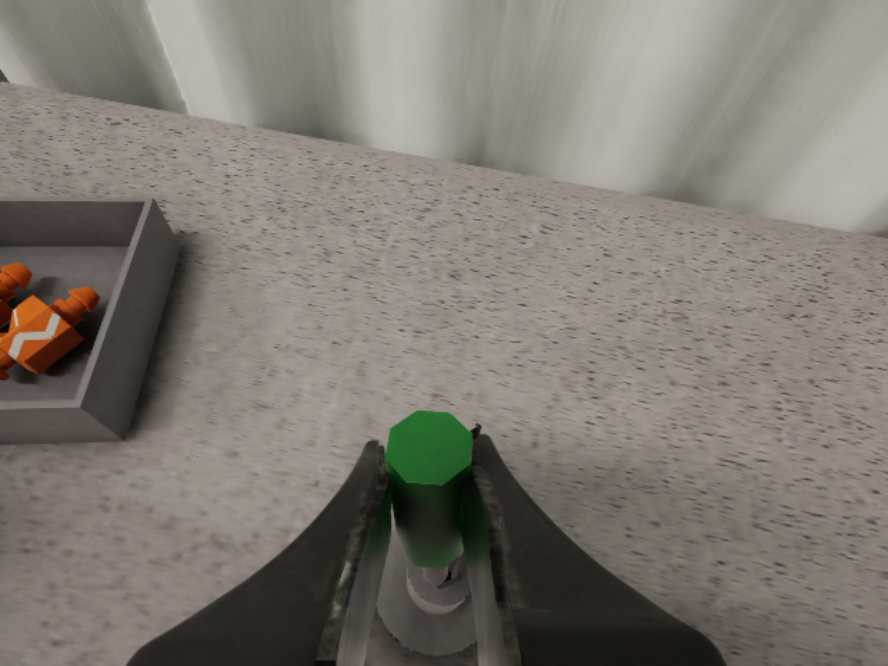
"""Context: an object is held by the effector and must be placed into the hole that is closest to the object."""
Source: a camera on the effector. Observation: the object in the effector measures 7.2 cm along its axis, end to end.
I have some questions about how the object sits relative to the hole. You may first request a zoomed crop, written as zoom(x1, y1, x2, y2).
zoom(340, 510, 480, 650)
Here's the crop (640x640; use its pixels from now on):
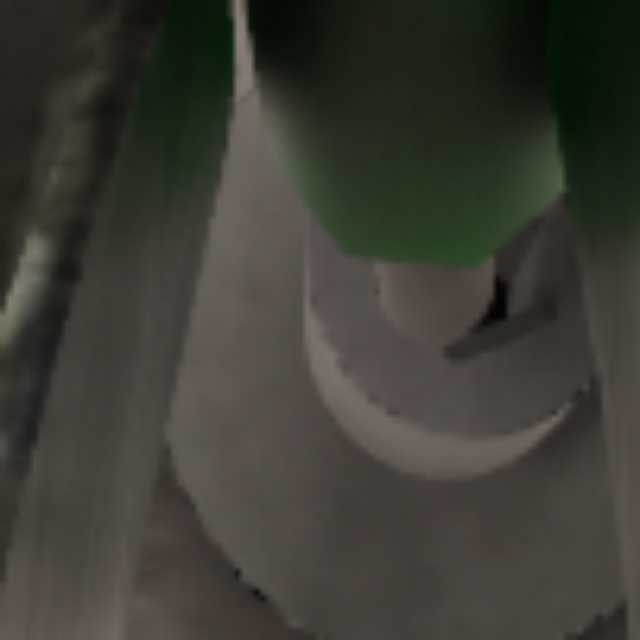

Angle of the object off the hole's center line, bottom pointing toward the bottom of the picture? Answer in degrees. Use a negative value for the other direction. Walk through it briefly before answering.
Bottom at (437, 323)
30 mm back along its center line: (428, 124)
If it were straight, that would be at (464, 248)
The difference has a component of 126.1 px toward the top of the picture
At about 20.37 px/mm, that's 126.1 / 20.37 = 6.2 mm
Its back end leans asin(6.2 / 30) = 12° that way, so its bottom points toward the bottom of the picture
Answer: 12

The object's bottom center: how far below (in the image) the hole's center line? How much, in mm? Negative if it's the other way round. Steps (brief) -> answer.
Bottom at (437, 323), hole at (473, 248)
Gap along the axis ≈ 3.5 mm
Pushed straight in, it lands at (435, 330)
Its miss has a component of 82.8 px toward the bottom of the picture
Scale that way ≈ 17.04 px/mm
Offset = 82.8 / 17.04 = 4.9 mm
Answer: 4.9

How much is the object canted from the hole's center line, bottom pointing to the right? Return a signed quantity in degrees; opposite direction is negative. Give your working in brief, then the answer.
Bottom at (437, 323)
30 mm back along its center line: (428, 124)
If it were straight, that would be at (464, 248)
The difference has a component of 36.1 px to the left
At about 18.81 px/mm, that's 36.1 / 18.81 = 1.9 mm
Its back end leans asin(1.9 / 30) = 4° that way, so its bottom points to the right
Answer: 4
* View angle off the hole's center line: 9 degrees
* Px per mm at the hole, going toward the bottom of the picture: 16.7
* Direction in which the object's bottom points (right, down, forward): [0.01, 0.70, 0.72]
